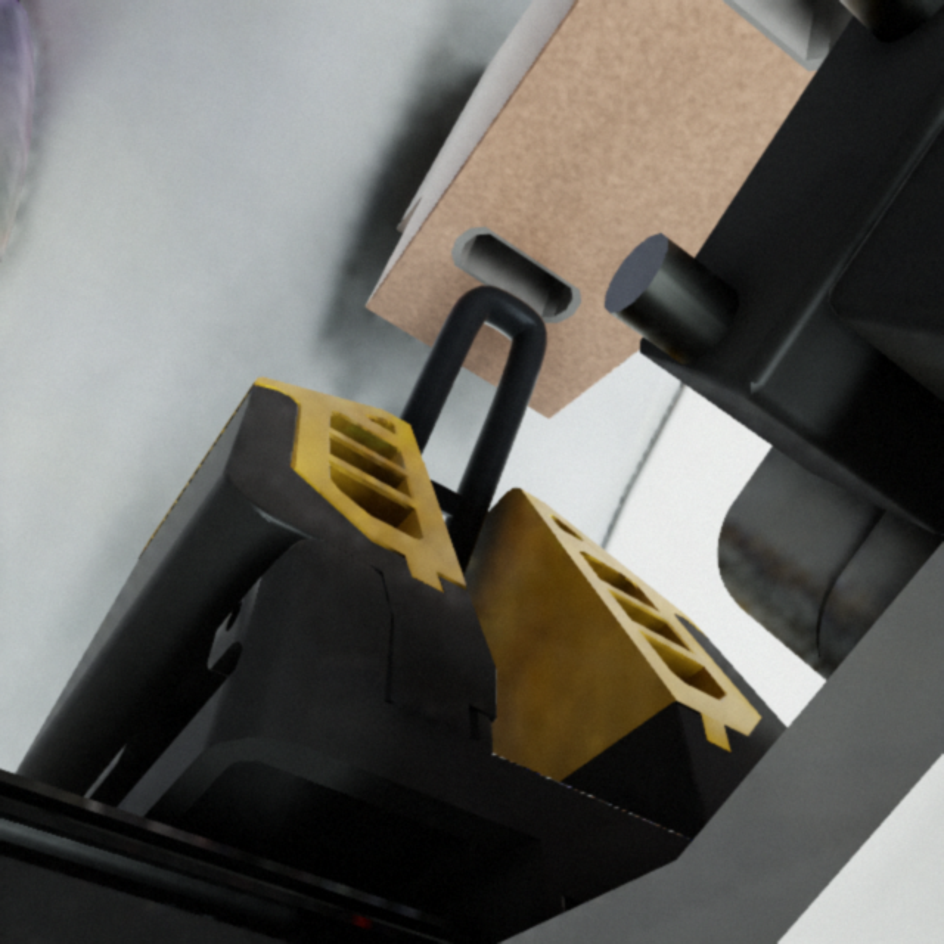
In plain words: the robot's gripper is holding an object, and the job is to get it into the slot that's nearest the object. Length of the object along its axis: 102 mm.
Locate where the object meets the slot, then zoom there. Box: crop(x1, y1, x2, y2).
crop(300, 240, 720, 660)
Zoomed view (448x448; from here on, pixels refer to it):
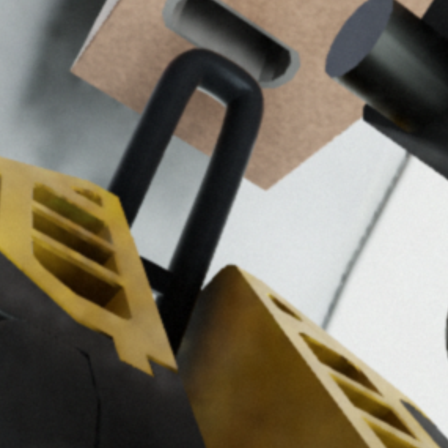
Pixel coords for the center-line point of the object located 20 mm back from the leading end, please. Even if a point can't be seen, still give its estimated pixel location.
(185,160)
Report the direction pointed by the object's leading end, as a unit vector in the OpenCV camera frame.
[0.36, -0.88, 0.32]
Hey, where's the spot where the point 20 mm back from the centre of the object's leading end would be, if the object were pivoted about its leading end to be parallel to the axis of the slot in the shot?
(193,148)
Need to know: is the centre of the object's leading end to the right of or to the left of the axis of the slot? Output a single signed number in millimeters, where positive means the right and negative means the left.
+0.8
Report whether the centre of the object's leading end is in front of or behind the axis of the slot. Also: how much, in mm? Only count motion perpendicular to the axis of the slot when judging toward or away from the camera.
Behind, 1.8 mm
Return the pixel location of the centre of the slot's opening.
(231,39)
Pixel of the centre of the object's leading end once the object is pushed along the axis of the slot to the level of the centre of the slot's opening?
(232,48)
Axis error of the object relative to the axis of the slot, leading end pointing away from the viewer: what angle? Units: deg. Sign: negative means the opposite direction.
-13.0
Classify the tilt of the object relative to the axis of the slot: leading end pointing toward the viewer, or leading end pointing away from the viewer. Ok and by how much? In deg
Toward, 13.0°
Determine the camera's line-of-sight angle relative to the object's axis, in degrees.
59.6°
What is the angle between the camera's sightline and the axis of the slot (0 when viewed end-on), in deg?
45.2°
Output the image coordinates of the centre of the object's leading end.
(226,62)
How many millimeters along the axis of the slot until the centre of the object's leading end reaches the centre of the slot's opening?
3.8 mm
